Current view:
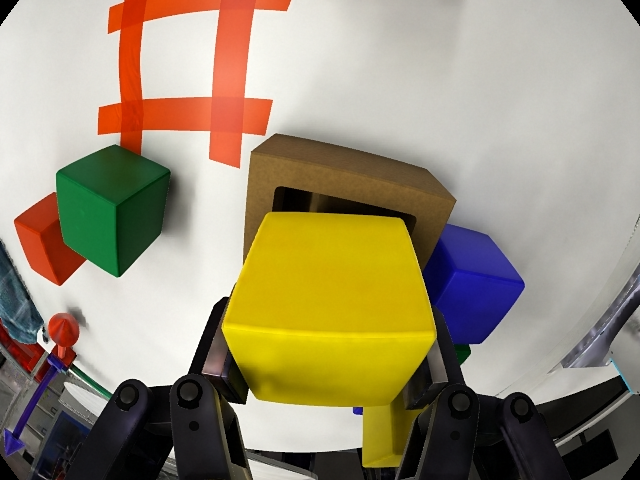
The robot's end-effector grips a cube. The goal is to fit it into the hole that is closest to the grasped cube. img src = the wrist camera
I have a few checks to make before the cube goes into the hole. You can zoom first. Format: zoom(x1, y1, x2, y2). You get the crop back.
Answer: zoom(170, 140, 470, 440)
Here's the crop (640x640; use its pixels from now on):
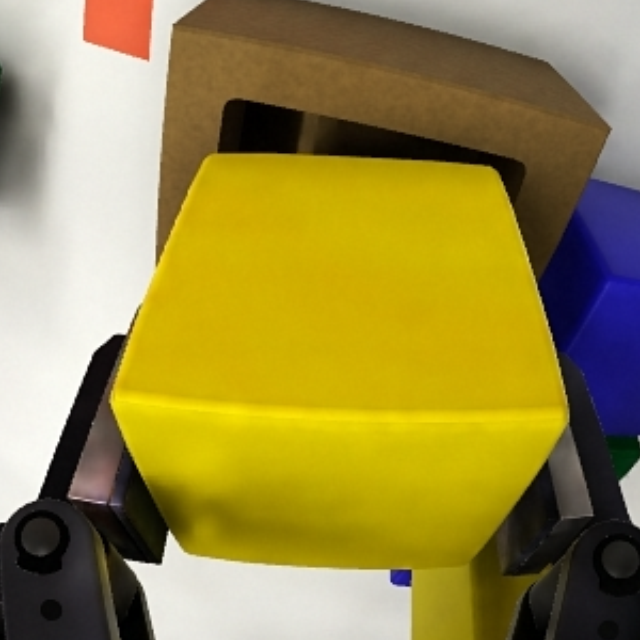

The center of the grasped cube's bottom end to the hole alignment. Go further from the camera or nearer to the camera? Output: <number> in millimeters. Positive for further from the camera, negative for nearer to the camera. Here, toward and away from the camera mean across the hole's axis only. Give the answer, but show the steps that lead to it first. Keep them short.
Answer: Leading end at (345, 266), hole at (348, 255)
Gap along the axis ≈ 2.7 mm
Pushed straight in, it lands at (346, 257)
Its miss has a component of 2.5 px further from the camera
Scale that way ≈ 4.17 px/mm
Offset = 2.5 / 4.17 = 0.6 mm
Answer: -0.6

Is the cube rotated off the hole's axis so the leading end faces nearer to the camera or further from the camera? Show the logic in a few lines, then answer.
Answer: If it were straight, the cube would be seen about 37° from end-on
It's seen about 42° from end-on
Its tail end leans 42 - 37 = 5° further from the camera, so its leading end points nearer to the camera
Answer: Nearer

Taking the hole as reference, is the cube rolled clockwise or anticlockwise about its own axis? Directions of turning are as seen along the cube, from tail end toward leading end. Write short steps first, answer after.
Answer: Across its leading end, its midline runs from (215, 259) to (474, 271)
Matched to the hole, that would run from (215, 242) to (468, 286)
So it's rolled about 10° anticlockwise
Answer: Anticlockwise
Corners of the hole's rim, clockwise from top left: (224, 94), (532, 163), (438, 370), (198, 326)
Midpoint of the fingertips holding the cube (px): (340, 334)
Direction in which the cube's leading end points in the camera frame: [0.04, -0.60, 0.80]
